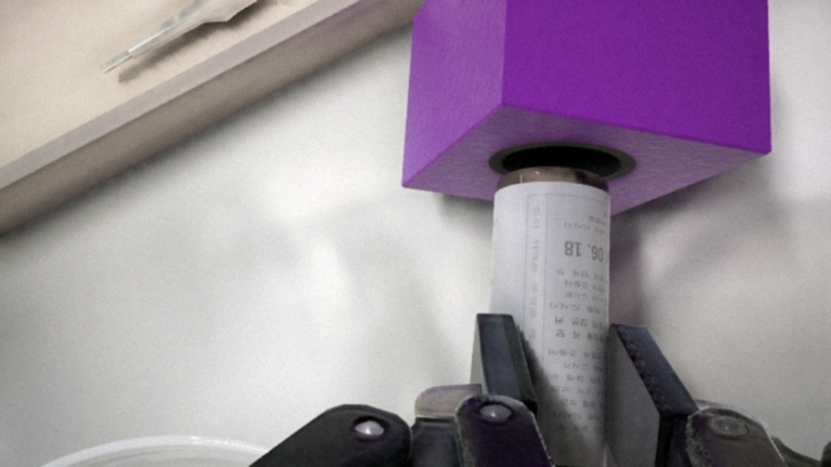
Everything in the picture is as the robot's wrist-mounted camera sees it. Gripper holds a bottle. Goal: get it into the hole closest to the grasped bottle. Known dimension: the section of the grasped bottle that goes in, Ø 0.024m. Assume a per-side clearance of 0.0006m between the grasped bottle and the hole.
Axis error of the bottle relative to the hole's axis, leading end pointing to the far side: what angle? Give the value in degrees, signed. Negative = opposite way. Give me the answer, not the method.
+1

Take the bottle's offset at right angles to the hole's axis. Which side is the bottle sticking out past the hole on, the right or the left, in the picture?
left

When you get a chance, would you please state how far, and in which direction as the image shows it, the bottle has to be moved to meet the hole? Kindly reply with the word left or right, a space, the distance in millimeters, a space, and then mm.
right 1.8 mm

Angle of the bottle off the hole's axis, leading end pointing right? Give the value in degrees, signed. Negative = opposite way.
0
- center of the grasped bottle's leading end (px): (552, 181)
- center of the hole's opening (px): (561, 165)
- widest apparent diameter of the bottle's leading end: 112 px
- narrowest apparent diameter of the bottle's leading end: 32 px
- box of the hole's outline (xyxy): [501, 146, 622, 181]
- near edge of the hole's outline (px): (562, 146)
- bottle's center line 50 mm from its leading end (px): (545, 422)
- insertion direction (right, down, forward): [0.07, -0.97, 0.21]
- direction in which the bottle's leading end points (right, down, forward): [0.06, -0.97, 0.23]

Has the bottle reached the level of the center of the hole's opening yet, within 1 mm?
no
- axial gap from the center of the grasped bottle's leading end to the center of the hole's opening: 3.6 mm
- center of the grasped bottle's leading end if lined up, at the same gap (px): (560, 181)
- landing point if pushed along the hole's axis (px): (552, 164)
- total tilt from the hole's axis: 1 deg
